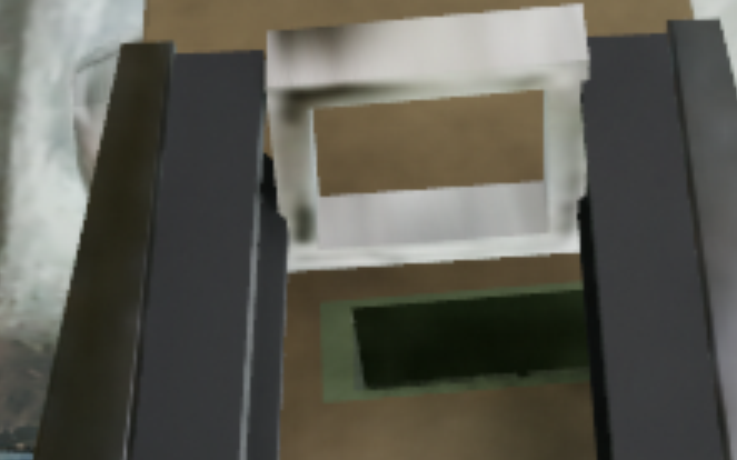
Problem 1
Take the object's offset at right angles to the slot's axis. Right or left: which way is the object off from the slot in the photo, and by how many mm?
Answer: Left, 6.7 mm
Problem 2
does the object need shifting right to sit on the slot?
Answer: yes
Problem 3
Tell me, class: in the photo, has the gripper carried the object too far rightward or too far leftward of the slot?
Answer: It has carried it too far leftward.
